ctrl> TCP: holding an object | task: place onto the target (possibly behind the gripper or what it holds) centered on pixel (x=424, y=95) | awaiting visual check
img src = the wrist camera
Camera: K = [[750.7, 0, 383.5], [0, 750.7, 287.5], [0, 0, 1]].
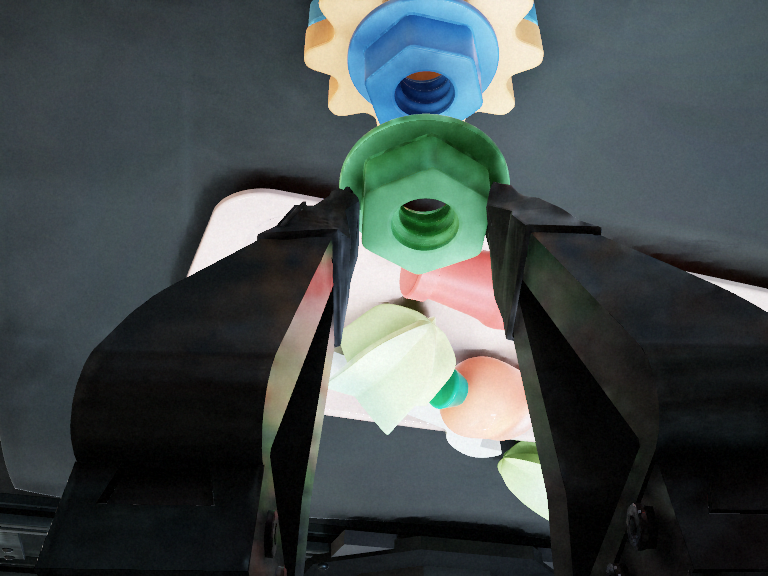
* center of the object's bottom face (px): (423, 185)
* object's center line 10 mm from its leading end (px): (424, 217)
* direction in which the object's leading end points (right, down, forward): [0.02, -0.71, 0.71]
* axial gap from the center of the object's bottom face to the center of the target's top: 23.6 mm
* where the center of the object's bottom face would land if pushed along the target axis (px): (420, 105)
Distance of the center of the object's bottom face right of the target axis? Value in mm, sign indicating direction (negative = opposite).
-0.9
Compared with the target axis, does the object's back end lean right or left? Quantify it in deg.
0 degrees
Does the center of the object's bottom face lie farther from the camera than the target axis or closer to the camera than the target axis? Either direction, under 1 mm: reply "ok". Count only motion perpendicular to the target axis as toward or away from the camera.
farther
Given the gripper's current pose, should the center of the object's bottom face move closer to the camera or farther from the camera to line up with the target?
closer
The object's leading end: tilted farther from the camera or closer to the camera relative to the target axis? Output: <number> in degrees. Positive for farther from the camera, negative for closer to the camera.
11
